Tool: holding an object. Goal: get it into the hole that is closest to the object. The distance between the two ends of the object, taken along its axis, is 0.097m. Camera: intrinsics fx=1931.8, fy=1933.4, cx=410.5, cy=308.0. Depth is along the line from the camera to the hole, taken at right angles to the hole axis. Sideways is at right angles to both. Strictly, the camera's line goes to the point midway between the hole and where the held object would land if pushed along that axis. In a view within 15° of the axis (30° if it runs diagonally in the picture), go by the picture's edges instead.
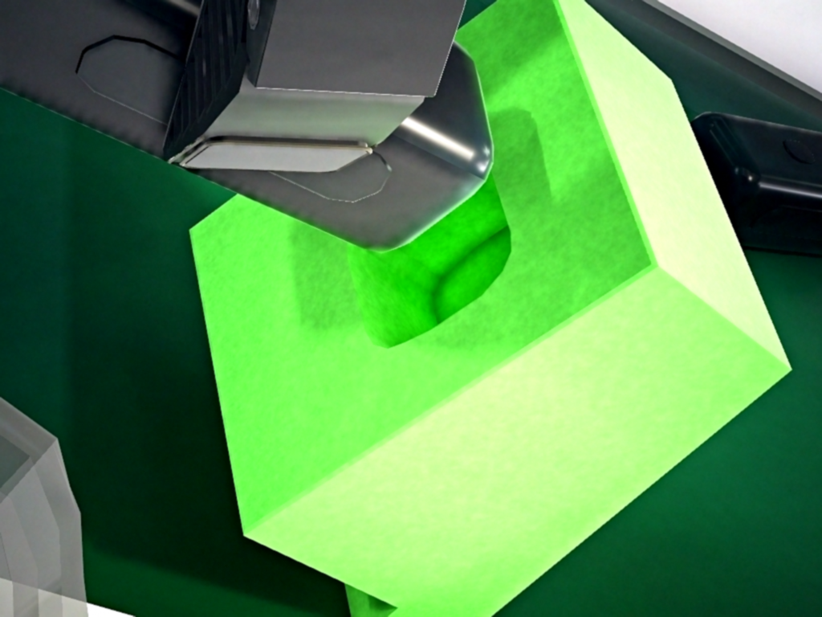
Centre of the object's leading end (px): [434, 158]
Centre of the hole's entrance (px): [425, 244]
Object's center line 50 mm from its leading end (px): [206, 44]
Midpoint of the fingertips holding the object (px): [233, 76]
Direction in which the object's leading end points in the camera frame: [0.72, 0.31, 0.62]
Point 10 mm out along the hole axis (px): [391, 221]
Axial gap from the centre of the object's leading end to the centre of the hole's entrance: 16.7 mm
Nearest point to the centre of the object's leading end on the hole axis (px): [368, 205]
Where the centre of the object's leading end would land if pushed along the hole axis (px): [491, 200]
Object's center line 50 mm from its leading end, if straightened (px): [238, 13]

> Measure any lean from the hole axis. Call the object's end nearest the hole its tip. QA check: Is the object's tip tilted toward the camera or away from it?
The tip is tilted 4° toward the camera.

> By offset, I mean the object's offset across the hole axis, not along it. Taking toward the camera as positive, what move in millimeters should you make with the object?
-7.2 mm

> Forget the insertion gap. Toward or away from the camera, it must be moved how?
Away from the camera

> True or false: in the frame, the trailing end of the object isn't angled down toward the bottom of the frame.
False

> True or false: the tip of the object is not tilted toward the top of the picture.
False
